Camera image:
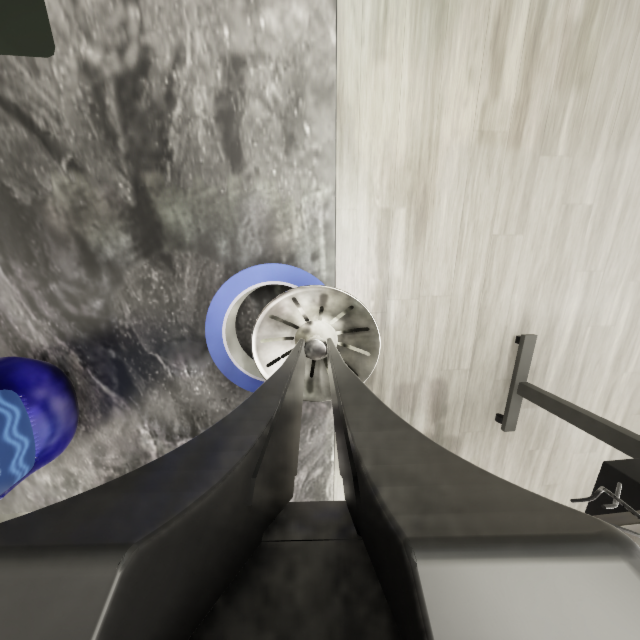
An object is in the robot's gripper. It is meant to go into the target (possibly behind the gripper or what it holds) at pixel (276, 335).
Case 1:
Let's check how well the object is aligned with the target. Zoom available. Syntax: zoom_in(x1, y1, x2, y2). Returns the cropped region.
zoom_in(130, 100, 470, 440)
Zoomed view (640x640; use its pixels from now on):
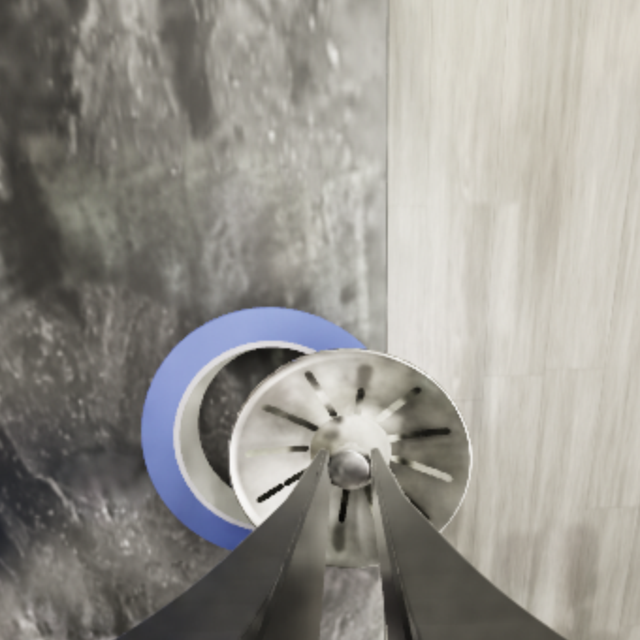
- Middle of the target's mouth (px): (275, 442)
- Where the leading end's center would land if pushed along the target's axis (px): (348, 439)
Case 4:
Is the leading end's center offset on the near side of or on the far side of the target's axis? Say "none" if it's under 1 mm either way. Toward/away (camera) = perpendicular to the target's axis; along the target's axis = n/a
Near side
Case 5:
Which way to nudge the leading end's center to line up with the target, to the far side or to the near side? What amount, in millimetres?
5.1 mm to the far side
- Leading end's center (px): (350, 449)
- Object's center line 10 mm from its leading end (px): (349, 461)
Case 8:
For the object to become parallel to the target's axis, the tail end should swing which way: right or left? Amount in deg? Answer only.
3° right
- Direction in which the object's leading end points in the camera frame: [0.00, -0.35, 0.94]
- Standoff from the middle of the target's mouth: 13.9 mm
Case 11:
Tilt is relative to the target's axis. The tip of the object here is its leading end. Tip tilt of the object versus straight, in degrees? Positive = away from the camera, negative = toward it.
-8°
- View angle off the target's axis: 18°
